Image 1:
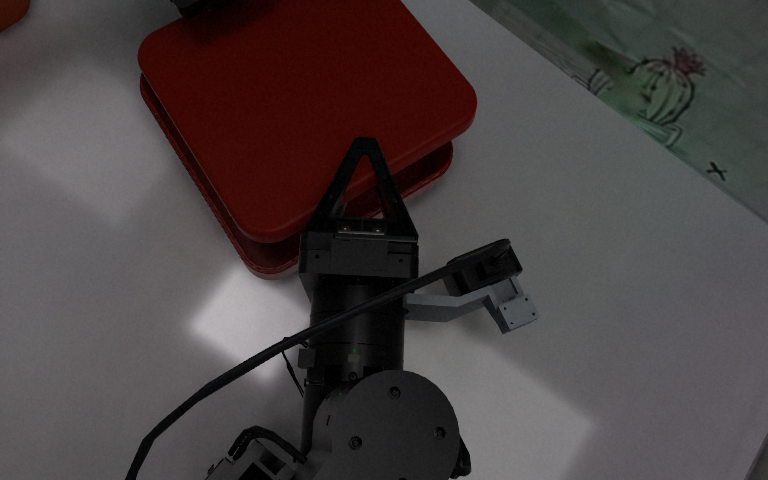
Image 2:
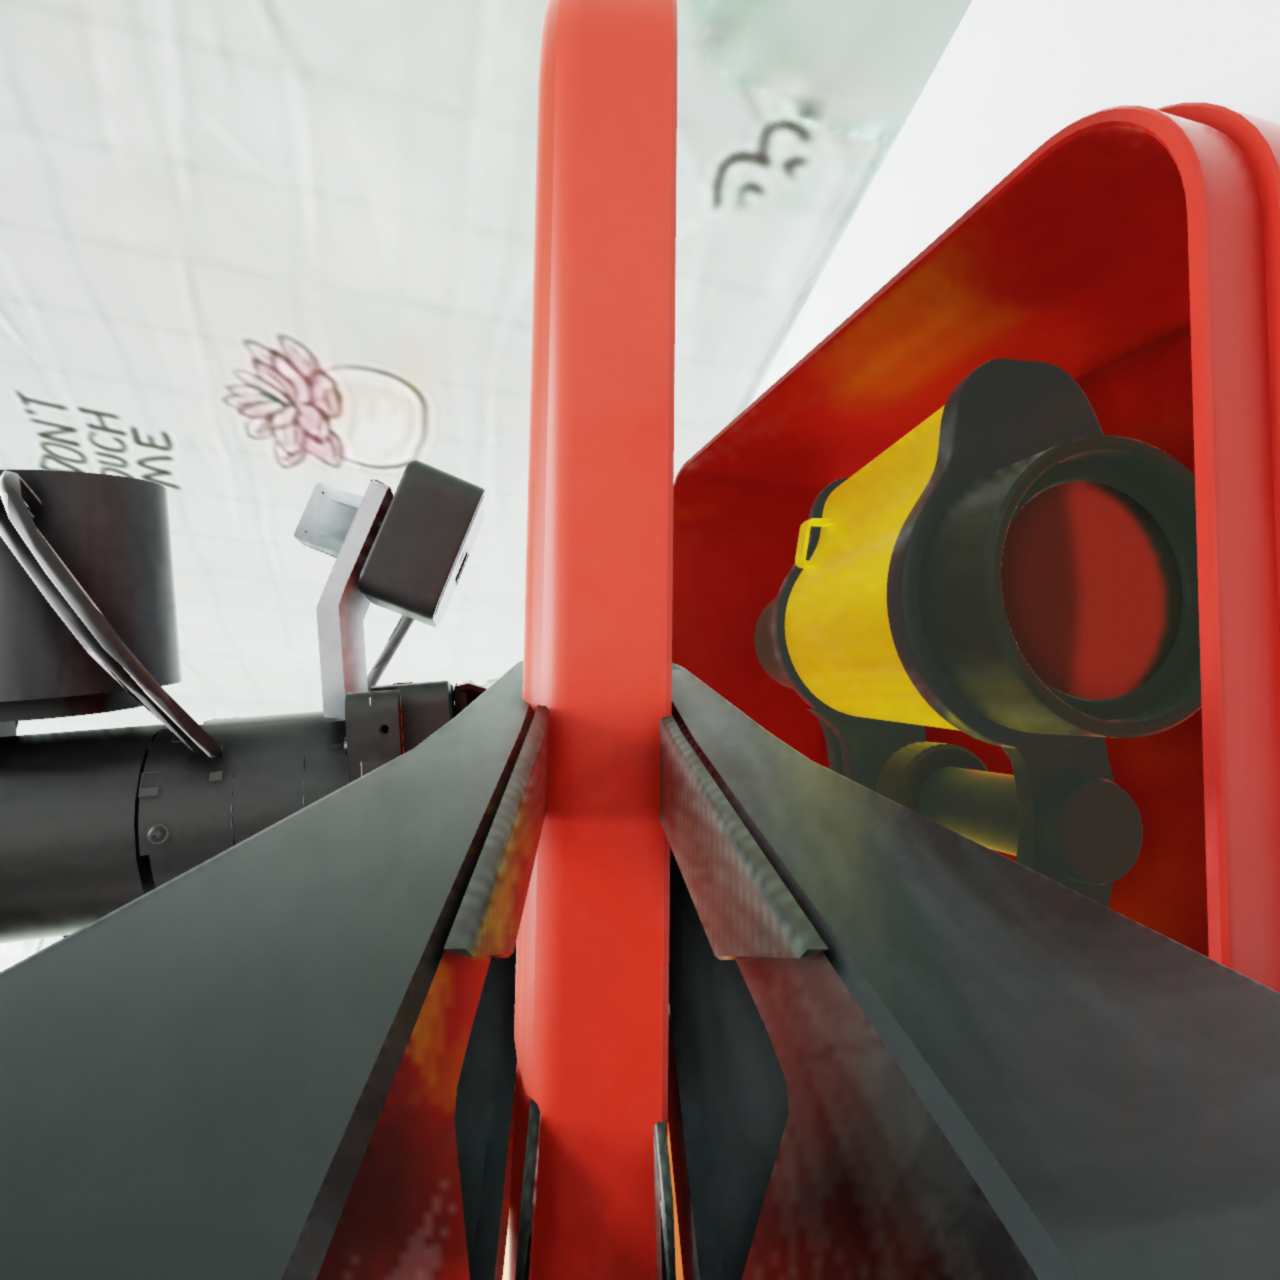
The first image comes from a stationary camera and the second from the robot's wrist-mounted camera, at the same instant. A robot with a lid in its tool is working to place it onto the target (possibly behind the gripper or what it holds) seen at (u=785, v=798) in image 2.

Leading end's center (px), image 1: (306, 85)
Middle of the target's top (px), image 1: (301, 115)
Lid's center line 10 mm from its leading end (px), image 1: (304, 77)
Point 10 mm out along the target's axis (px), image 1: (301, 110)
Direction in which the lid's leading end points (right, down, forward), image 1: [0.01, 0.35, 0.94]
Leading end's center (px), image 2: (642, 748)
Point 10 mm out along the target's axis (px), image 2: (738, 798)
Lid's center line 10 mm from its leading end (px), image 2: (592, 748)
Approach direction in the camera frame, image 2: [0.96, 0.06, 0.27]
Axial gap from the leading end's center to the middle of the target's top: 27.2 mm
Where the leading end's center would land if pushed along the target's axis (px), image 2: (767, 751)
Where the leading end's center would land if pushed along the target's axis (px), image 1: (305, 100)
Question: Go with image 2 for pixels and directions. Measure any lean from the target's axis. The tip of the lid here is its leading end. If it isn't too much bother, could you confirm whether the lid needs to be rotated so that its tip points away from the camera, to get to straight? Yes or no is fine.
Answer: Yes
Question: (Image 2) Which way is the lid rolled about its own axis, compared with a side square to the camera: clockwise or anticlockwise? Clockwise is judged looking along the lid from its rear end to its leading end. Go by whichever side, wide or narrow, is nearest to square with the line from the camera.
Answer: Clockwise
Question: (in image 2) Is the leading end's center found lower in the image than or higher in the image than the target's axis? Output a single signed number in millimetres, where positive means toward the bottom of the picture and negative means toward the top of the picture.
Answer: -9.3
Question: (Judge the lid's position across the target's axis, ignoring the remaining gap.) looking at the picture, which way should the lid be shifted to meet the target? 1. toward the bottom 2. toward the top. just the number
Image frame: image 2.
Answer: 1
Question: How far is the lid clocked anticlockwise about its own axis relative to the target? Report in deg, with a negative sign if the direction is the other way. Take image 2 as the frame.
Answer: 0
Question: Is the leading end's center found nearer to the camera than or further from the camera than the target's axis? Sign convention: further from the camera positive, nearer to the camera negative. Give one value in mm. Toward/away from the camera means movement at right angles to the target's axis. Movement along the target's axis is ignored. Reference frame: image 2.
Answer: 8.1
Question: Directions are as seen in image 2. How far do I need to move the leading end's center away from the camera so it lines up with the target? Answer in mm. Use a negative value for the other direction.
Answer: -8.1
